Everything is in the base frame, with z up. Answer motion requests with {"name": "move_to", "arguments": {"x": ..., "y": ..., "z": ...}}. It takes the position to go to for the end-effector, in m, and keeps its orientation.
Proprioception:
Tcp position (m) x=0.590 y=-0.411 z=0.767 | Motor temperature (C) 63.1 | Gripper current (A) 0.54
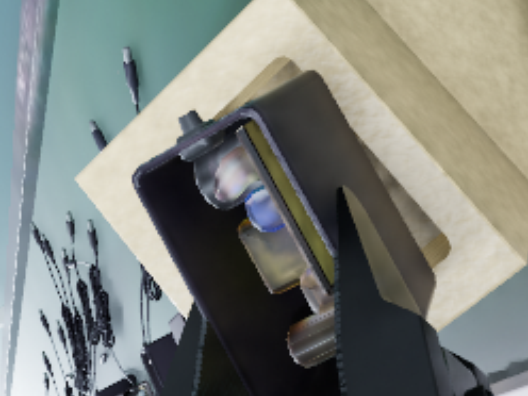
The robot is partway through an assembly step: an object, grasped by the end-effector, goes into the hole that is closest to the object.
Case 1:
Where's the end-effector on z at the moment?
0.767 m
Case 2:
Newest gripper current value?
0.54 A
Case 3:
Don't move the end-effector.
{"name": "move_to", "arguments": {"x": 0.590, "y": -0.411, "z": 0.767}}
